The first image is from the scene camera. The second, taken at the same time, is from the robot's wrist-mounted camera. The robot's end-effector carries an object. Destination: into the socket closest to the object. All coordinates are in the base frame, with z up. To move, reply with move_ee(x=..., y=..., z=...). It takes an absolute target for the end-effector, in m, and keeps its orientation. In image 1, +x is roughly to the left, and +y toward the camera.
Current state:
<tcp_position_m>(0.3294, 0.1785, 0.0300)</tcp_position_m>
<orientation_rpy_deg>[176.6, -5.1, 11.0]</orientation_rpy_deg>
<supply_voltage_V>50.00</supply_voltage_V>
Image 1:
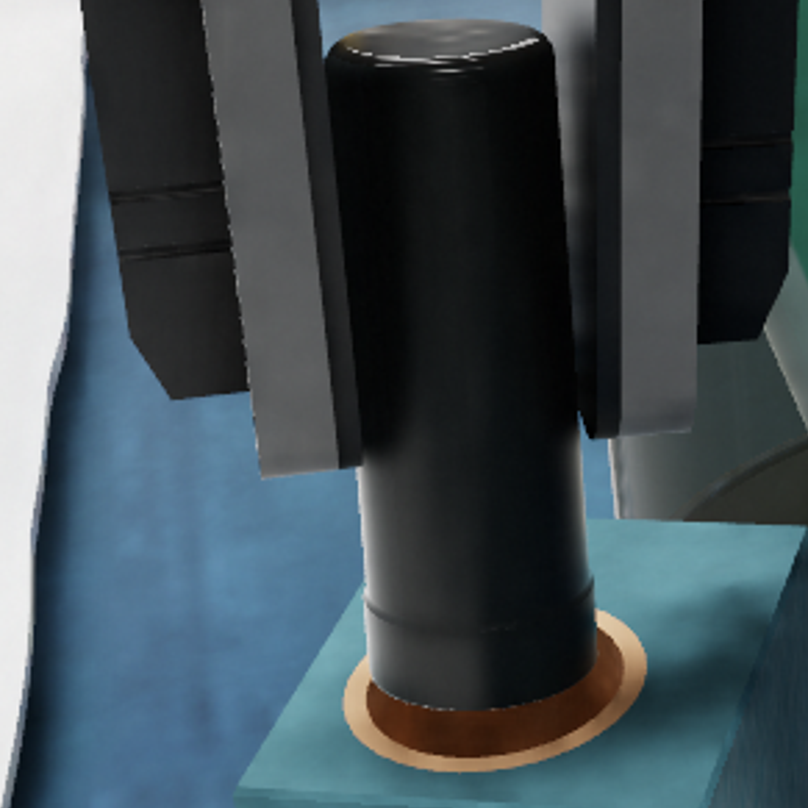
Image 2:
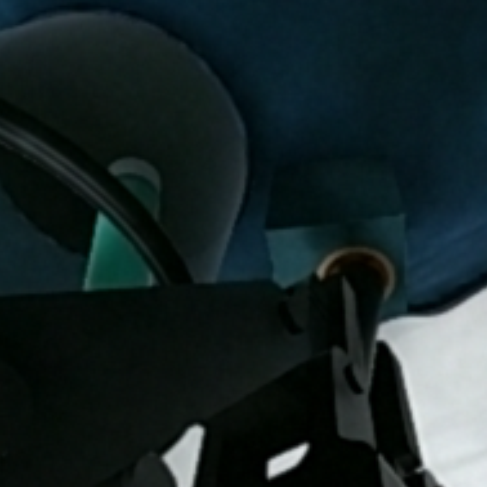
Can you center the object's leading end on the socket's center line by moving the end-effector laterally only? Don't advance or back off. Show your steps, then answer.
Now at (0.3294, 0.1785, 0.0300)
Move by (-0.0005, 0.0000, 0.0000)
x: 0.3294 - 0.0005 = 0.3289
y: 0.1785 + 0.0000 = 0.1785
z: 0.0300 + 0.0000 = 0.0300
=> move_ee(x=0.3289, y=0.1785, z=0.0300)
